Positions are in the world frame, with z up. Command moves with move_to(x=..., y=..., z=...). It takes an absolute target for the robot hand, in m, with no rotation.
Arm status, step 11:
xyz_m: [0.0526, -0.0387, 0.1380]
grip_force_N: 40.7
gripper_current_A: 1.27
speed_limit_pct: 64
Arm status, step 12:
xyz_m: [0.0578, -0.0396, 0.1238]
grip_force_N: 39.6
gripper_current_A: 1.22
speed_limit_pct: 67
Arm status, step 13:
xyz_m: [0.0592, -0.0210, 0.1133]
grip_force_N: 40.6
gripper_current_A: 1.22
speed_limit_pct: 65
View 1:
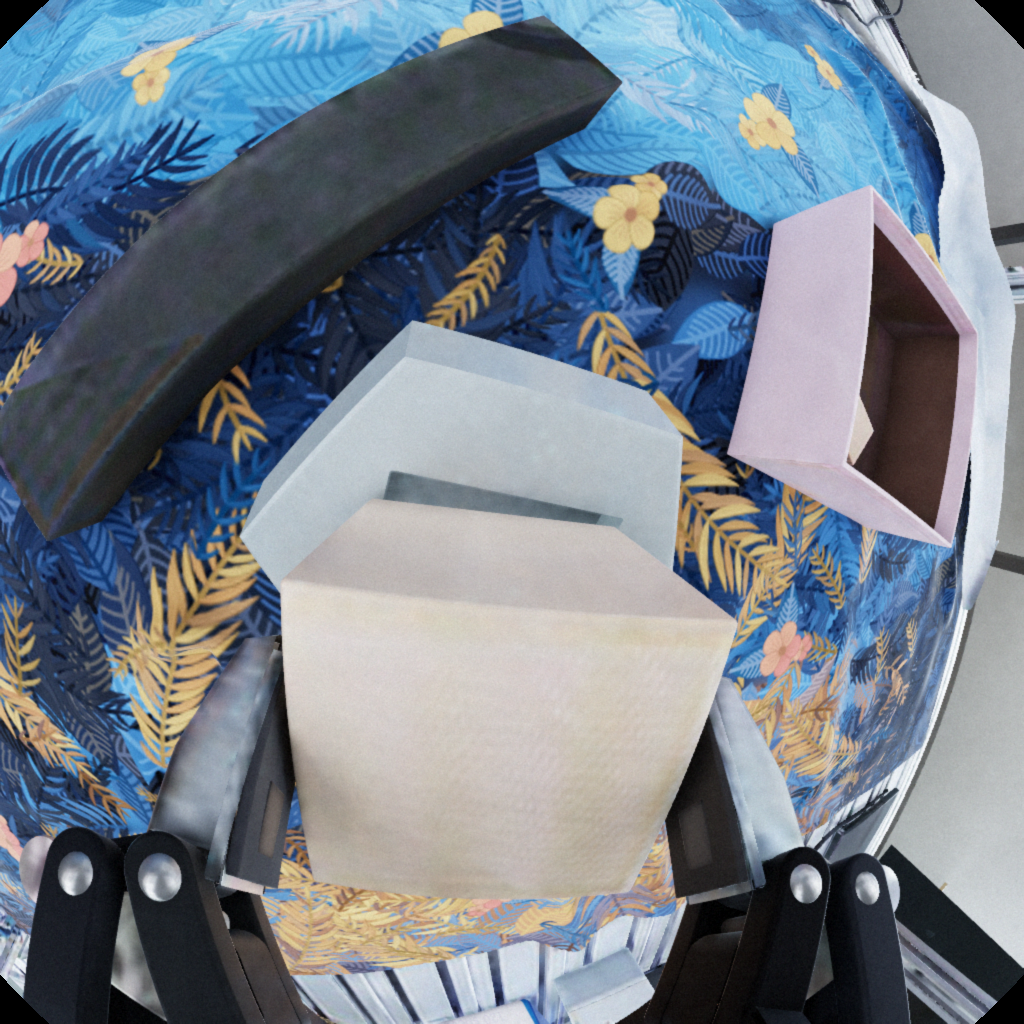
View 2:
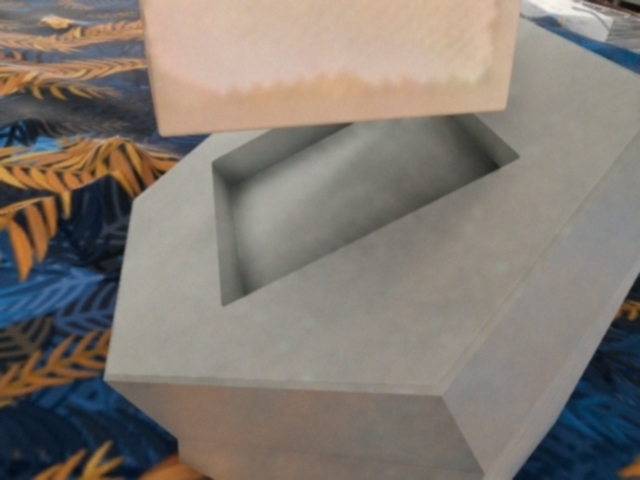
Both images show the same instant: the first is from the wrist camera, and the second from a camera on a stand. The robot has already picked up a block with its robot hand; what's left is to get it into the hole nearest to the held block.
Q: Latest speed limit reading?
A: 65%
